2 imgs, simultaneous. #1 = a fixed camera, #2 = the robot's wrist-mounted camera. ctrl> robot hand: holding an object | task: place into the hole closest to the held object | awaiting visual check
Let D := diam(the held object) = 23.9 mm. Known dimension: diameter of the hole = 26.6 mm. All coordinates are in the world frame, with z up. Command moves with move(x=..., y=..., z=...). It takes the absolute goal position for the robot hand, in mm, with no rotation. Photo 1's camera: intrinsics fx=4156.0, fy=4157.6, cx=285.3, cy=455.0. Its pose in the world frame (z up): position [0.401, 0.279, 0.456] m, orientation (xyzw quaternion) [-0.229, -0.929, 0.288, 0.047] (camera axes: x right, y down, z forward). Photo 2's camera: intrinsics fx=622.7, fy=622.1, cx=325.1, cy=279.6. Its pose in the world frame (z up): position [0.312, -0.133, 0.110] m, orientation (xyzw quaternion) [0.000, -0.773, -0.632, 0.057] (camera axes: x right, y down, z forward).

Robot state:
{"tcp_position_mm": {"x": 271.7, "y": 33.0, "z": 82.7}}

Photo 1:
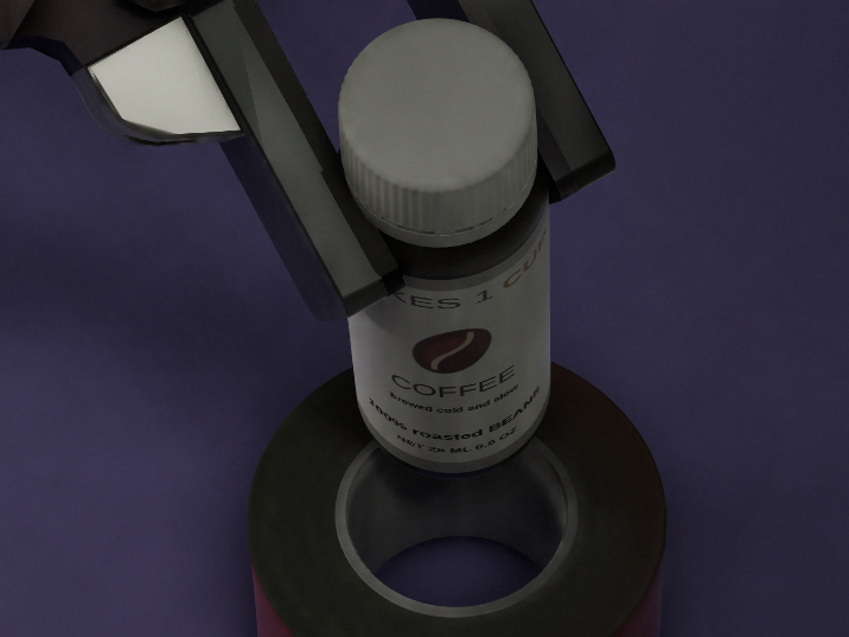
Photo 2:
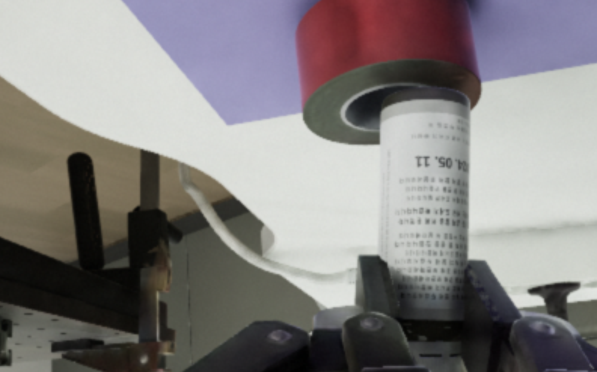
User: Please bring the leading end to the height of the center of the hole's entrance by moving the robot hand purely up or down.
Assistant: move(x=271.7, y=33.0, z=78.5)
